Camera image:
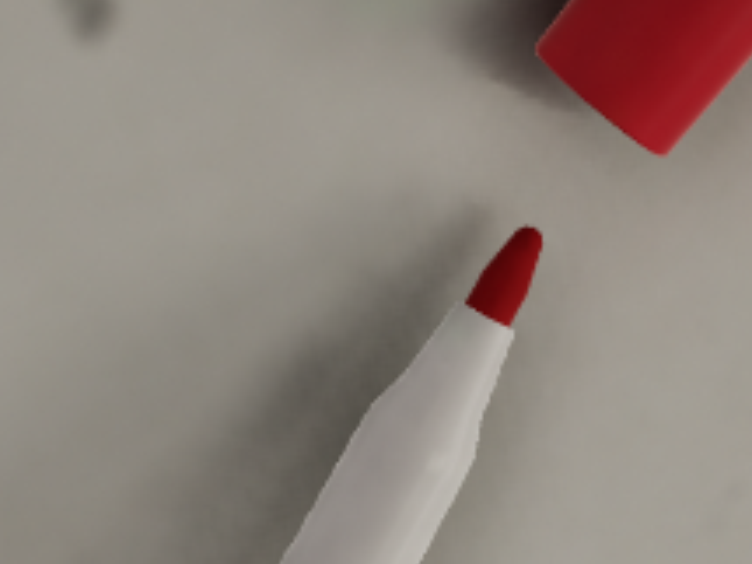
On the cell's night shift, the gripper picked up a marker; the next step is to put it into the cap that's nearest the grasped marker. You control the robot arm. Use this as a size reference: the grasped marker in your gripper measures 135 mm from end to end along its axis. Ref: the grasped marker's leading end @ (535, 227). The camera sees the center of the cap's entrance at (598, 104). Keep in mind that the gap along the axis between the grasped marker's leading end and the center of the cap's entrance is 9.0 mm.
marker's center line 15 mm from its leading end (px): (427, 424)
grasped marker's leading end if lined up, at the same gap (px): (509, 214)
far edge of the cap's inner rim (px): (602, 100)
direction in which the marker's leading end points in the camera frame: [0.48, -0.86, -0.16]
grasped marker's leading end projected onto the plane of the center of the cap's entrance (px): (623, 120)
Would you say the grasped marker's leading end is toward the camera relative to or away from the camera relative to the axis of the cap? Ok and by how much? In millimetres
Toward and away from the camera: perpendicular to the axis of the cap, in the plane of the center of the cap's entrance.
Hard to tell from this view: somewhere between 5.0 mm toward and 7.0 mm away. A closer look or another angle would help.
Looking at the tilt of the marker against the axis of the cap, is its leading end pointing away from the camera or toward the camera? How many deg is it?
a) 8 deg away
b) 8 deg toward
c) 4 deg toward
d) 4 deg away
a
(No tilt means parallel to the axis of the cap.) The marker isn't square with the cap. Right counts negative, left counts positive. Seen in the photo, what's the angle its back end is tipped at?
-11°
